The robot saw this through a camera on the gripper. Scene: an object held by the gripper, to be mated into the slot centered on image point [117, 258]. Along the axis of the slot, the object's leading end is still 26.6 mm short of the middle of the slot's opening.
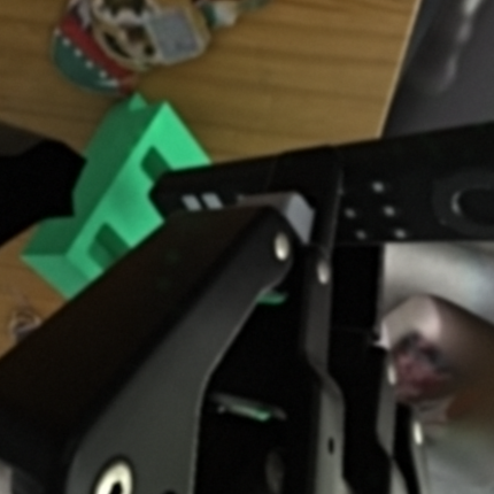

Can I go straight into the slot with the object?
No. Roll the object 7 degrees counterclockwise, as seen from its rear end. Shift the object 20 mm down in the image and 6 mm towards the camera. Then slide it straight in.

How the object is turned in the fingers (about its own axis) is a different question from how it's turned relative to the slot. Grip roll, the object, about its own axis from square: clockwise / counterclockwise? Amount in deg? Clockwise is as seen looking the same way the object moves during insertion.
6 degrees clockwise
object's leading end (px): (168, 208)
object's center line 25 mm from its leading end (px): (213, 204)
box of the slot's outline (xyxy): [84, 219, 146, 297]
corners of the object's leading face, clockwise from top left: (160, 171), (192, 220), (177, 246), (142, 195)
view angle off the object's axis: 47 degrees
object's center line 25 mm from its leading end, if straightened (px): (213, 204)
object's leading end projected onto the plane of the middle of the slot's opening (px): (128, 212)
